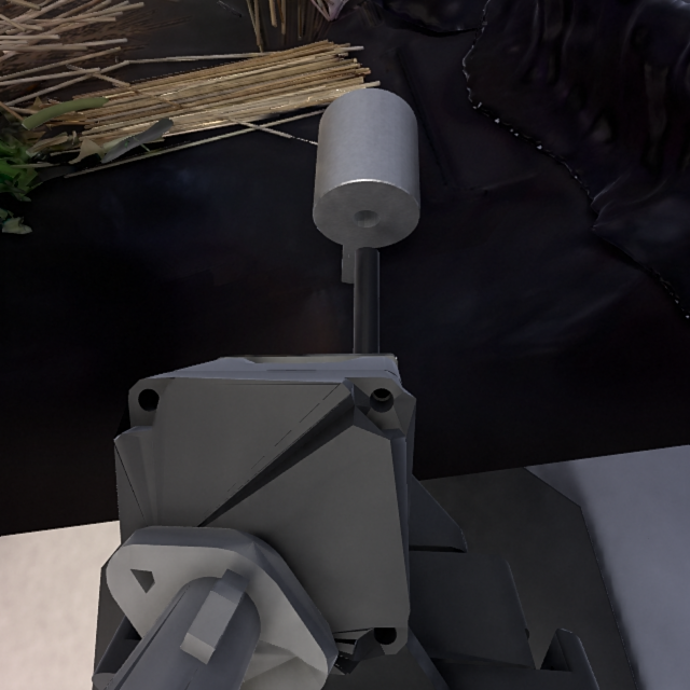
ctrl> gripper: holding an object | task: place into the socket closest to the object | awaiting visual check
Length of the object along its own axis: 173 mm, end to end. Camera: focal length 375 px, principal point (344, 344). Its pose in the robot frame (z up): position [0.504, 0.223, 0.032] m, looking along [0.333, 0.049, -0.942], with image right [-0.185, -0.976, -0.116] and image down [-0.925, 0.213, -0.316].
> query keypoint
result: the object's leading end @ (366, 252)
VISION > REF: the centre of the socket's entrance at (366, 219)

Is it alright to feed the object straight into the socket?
Not yet. Swing the object's rear end 5 deg toward the viewer, pivoting on its leading end. Then slide it straight in.

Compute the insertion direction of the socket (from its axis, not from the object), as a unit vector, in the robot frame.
[0.98, -0.22, 0.00]

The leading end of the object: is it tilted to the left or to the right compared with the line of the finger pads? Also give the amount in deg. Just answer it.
Right, 1 deg

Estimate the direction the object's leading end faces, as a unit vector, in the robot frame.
[0.97, -0.22, 0.09]

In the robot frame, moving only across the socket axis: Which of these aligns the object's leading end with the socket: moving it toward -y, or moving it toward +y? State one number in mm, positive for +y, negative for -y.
+0.6

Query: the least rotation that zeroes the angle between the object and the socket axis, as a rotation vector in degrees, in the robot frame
[1, 5, 0]
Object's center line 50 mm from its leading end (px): (365, 347)
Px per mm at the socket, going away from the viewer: 1.2
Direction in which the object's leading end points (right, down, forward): [0.02, -0.97, 0.23]
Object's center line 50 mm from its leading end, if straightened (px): (364, 344)
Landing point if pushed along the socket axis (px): (367, 219)
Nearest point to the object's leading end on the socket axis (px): (365, 252)
